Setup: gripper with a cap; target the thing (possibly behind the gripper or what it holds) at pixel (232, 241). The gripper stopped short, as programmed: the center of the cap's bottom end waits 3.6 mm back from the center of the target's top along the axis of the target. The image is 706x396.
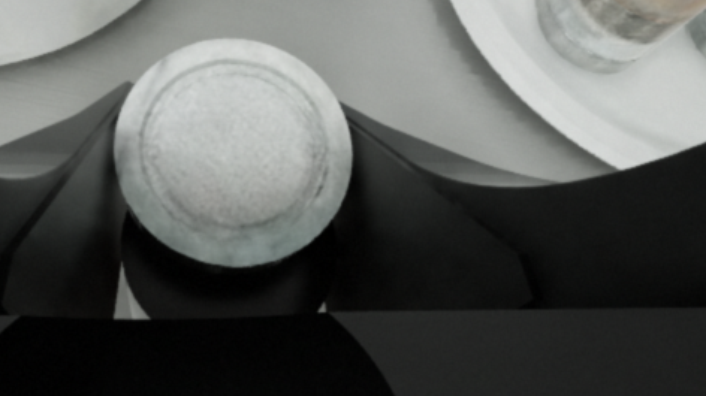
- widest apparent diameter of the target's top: 219 px
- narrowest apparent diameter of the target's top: 207 px
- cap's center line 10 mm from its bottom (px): x=234, y=151

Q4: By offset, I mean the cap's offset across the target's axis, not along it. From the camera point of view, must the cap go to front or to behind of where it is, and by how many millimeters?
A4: To front, 12.7 mm

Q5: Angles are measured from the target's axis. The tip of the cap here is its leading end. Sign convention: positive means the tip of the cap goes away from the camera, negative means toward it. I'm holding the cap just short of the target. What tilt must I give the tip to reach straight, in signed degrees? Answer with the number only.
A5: -10

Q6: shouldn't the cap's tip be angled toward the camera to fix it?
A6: yes
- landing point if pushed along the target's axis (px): x=227, y=174
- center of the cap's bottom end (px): x=229, y=166
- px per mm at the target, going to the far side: 5.1
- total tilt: 10°
